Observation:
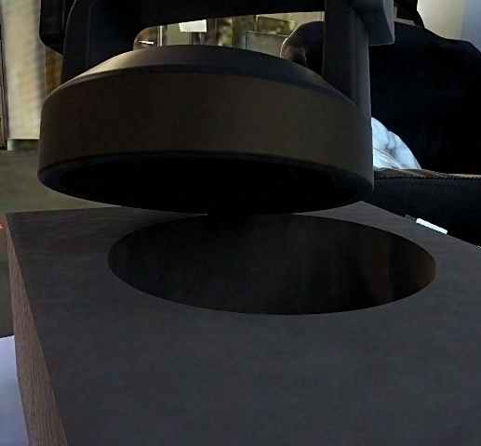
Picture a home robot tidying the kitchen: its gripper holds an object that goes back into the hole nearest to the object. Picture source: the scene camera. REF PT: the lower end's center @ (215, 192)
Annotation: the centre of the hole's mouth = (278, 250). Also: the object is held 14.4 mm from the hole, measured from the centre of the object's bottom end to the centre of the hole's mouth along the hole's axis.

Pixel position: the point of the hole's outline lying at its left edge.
(110, 247)
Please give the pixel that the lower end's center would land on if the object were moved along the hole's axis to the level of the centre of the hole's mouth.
(214, 249)
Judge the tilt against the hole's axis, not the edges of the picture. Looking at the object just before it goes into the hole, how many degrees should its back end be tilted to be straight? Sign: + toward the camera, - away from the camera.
+22°
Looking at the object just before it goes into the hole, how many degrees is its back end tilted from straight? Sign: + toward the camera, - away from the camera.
-22°
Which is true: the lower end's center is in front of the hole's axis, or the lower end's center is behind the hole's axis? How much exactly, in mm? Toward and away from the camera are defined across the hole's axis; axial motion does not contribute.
0.3 mm in front
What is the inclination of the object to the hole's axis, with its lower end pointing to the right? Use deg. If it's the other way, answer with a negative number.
+1
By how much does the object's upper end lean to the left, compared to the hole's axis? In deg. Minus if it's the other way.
+1
